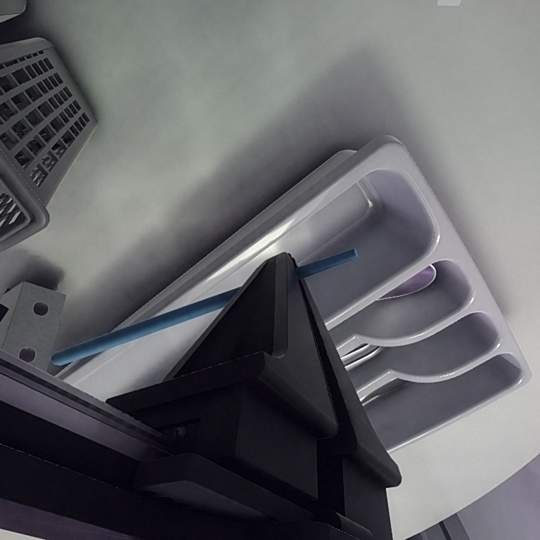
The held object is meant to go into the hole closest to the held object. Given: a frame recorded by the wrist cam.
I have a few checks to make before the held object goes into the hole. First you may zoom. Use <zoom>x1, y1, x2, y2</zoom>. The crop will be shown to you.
<zoom>0, 320, 100, 420</zoom>
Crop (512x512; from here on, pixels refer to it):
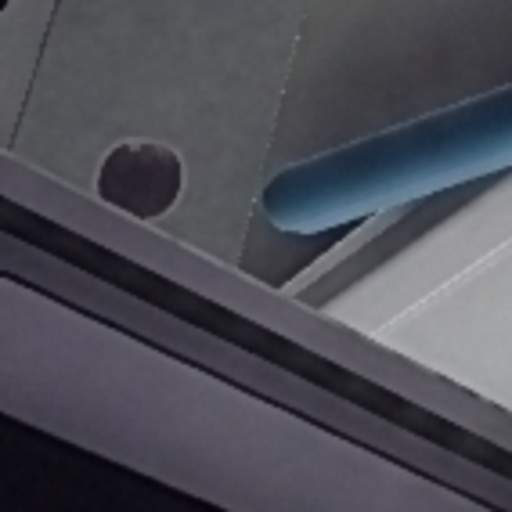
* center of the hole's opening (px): (140, 180)
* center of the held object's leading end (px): (295, 201)
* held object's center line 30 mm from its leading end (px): (459, 143)
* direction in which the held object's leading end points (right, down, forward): [-0.82, 0.31, 0.48]
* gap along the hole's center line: 0.036 m
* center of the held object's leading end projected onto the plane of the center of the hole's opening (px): (160, 248)
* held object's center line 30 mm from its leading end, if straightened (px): (431, 153)
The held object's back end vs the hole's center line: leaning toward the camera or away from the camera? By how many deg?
away, 6 deg
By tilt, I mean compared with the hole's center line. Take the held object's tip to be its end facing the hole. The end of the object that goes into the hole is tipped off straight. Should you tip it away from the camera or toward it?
away
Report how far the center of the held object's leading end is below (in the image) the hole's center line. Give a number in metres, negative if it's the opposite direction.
0.009
